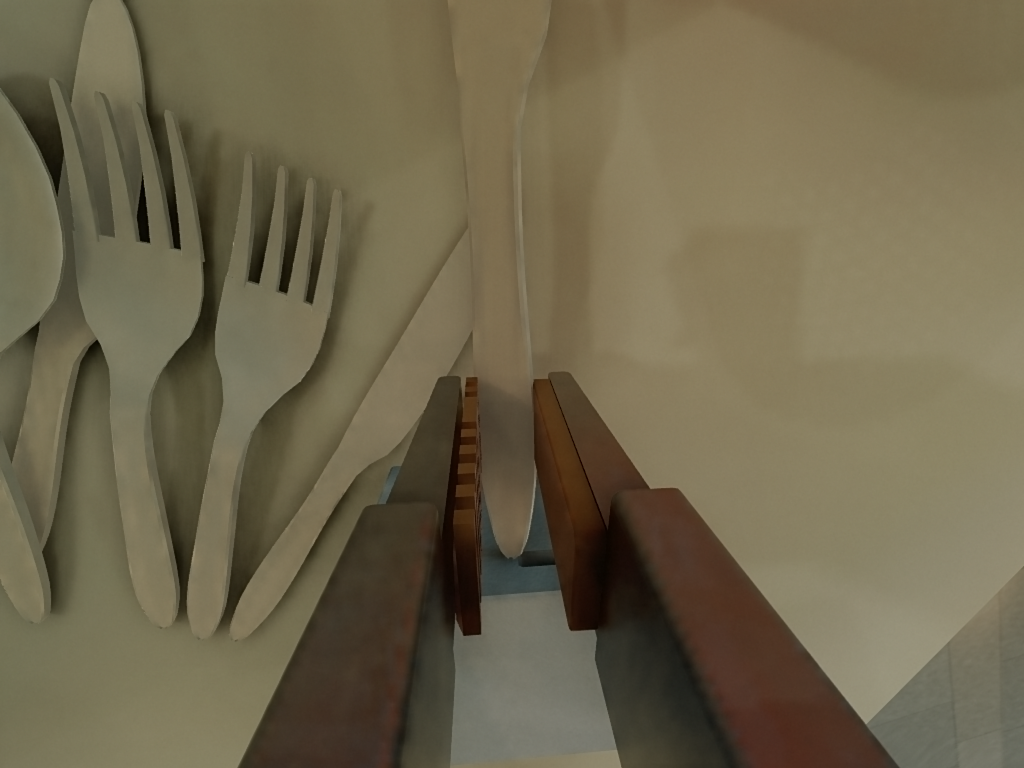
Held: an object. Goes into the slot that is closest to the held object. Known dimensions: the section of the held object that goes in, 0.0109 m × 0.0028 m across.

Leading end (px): [512, 554]
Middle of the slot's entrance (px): [548, 557]
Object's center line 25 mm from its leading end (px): [506, 447]
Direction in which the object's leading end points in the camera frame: [0.04, 0.94, 0.34]

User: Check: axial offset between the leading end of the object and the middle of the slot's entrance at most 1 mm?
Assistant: Yes
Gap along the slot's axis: 0.6 mm
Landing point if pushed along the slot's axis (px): [512, 556]

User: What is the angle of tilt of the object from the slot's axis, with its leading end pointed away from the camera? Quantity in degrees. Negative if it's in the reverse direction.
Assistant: 0

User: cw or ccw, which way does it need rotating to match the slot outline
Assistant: ccw

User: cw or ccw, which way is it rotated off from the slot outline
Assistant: cw

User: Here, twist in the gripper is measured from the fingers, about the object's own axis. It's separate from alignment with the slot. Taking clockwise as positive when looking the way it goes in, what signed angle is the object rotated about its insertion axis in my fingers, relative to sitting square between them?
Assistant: 19°

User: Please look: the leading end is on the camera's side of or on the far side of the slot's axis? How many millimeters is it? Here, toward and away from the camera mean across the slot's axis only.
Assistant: 0.3 mm to the far side

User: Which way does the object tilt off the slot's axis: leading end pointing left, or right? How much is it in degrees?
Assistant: 1 degree right
